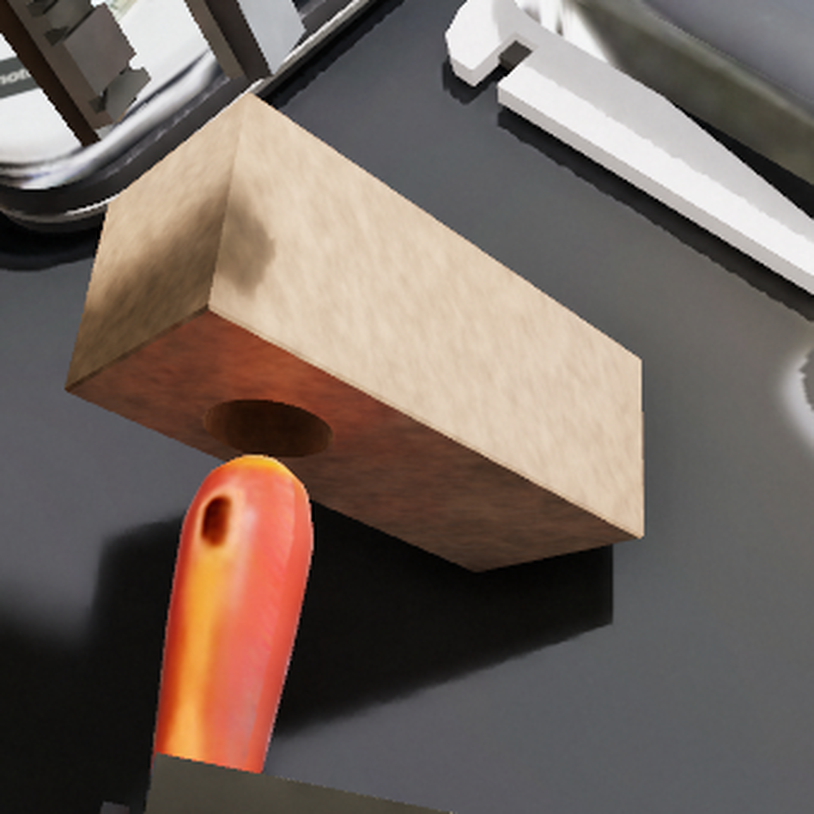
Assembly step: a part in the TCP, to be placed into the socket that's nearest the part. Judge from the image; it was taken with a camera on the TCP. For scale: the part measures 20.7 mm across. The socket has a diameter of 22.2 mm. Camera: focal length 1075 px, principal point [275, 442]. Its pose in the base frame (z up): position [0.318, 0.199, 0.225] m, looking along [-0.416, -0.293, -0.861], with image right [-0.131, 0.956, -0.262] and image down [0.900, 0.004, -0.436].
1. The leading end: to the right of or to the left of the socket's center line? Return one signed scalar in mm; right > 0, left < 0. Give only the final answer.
-0.4
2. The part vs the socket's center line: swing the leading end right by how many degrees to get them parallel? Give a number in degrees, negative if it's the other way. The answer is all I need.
-1
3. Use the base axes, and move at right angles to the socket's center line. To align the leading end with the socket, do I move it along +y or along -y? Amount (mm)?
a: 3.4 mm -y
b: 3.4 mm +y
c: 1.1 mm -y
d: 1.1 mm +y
c
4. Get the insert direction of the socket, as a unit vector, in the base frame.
[-1.00, 0.00, 0.00]
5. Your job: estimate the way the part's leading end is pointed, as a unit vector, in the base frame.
[-1.00, 0.03, 0.00]
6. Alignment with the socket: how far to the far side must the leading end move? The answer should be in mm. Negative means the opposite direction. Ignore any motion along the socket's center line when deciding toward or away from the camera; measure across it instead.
4.2
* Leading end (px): [260, 464]
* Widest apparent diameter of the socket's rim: 132 px
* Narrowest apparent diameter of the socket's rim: 56 px
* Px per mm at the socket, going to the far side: 2.5
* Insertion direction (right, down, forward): [0.13, -0.90, 0.42]
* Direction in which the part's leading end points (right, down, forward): [0.16, -0.90, 0.41]
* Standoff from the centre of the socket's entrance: 8.3 mm
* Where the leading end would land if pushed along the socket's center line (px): [267, 419]
